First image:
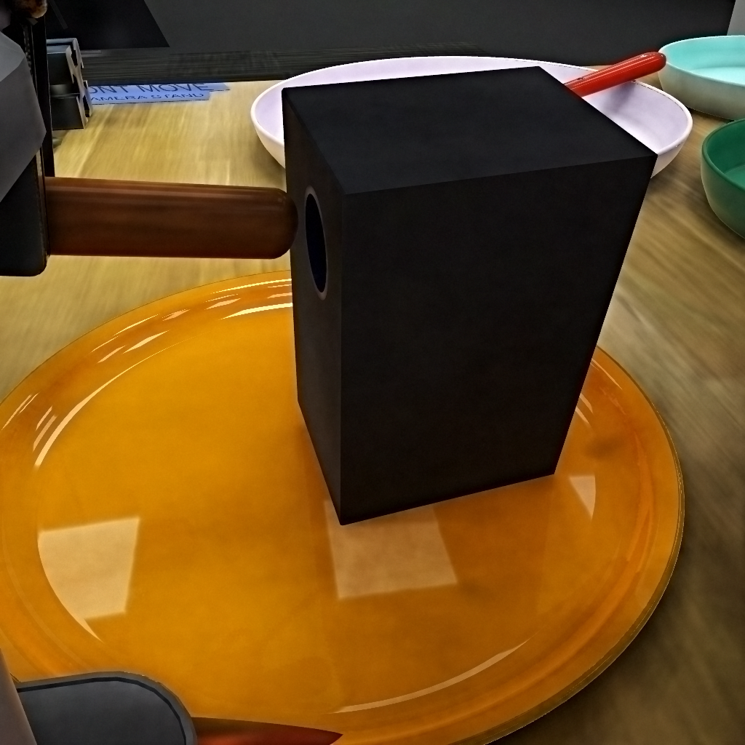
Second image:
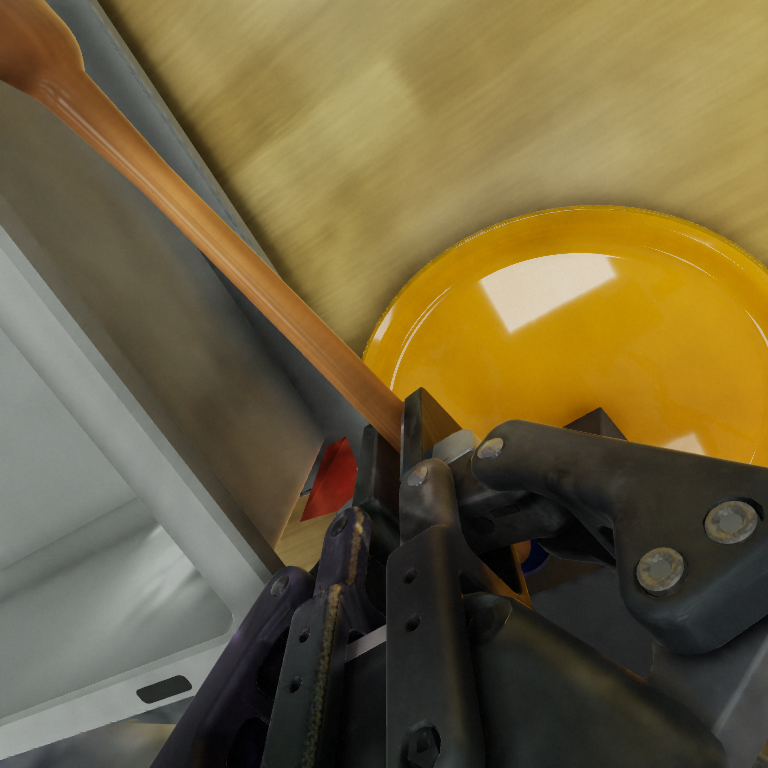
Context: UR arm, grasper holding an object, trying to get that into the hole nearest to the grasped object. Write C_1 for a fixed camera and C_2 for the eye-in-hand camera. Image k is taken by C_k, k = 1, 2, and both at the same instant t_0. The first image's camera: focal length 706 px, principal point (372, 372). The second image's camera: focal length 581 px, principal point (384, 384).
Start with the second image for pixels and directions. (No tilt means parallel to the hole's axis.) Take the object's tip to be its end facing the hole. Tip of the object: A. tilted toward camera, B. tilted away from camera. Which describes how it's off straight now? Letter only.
B
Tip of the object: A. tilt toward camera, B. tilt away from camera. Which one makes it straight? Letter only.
A
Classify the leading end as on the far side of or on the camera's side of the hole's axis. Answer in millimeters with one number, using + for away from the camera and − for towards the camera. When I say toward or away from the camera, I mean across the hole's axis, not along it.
-4.0
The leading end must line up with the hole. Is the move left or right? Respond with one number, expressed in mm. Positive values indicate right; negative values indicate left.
3.2
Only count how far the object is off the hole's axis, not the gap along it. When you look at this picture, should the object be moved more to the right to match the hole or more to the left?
right
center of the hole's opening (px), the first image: (315, 244)
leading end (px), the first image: (297, 224)
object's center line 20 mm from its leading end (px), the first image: (186, 219)
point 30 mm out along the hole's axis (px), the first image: (155, 267)
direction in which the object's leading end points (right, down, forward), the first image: [0.95, -0.02, 0.32]
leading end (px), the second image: (523, 553)
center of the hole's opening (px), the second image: (532, 549)
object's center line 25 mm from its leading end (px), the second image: (474, 504)
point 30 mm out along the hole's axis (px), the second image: (473, 482)
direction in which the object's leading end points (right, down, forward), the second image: [0.65, 0.68, 0.34]
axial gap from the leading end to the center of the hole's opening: 3.4 mm
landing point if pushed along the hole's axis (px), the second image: (529, 561)
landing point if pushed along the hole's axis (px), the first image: (315, 222)
